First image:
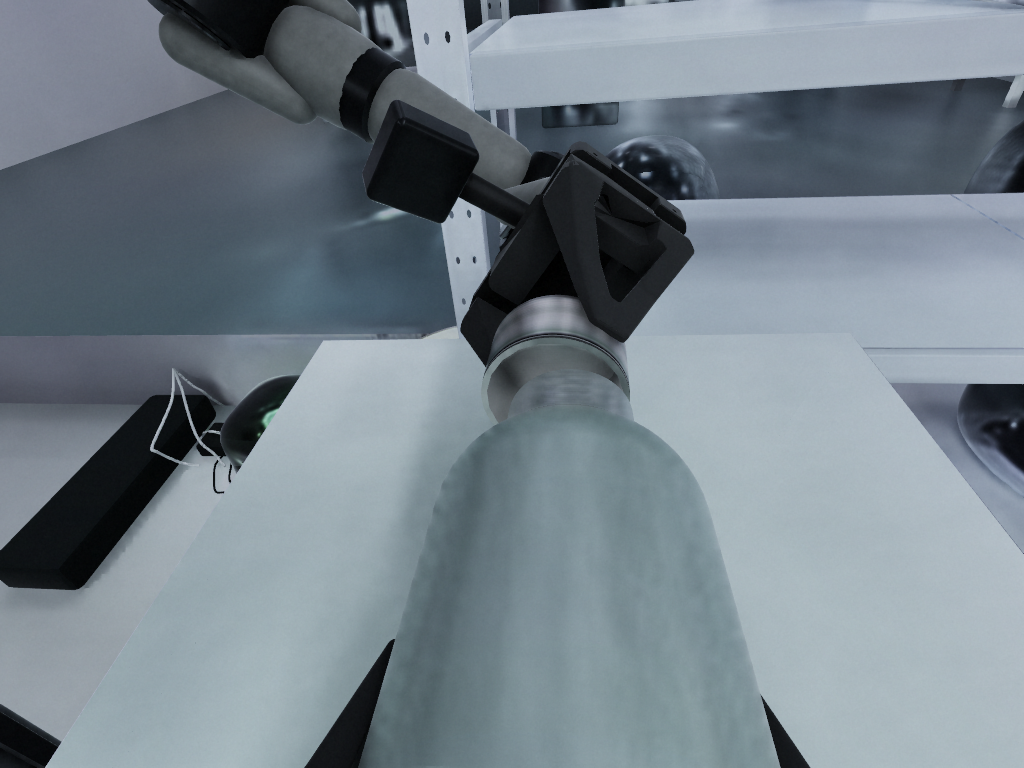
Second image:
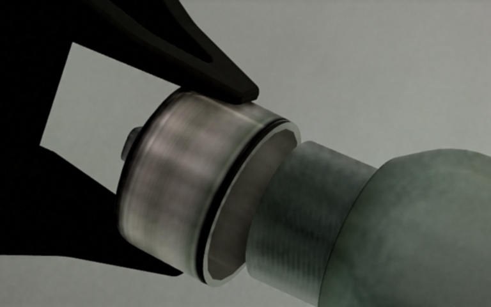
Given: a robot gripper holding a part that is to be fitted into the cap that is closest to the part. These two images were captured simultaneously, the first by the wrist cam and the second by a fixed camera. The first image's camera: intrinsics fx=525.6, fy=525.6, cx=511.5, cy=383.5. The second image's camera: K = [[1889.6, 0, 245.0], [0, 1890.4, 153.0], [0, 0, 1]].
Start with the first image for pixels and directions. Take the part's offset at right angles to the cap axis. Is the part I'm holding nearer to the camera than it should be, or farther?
It's farther than it should be.
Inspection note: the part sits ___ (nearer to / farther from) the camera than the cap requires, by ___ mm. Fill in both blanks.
Farther from, 3 mm
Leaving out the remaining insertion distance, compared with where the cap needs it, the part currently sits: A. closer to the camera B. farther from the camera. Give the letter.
B
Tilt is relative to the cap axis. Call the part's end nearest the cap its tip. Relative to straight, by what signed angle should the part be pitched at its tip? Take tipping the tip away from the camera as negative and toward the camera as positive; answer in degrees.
+4.2°
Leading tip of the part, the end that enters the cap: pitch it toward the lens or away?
Toward the lens
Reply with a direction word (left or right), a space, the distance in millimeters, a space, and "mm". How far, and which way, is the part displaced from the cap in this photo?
right 6 mm
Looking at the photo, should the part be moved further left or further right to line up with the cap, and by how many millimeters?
Further left, 6 mm
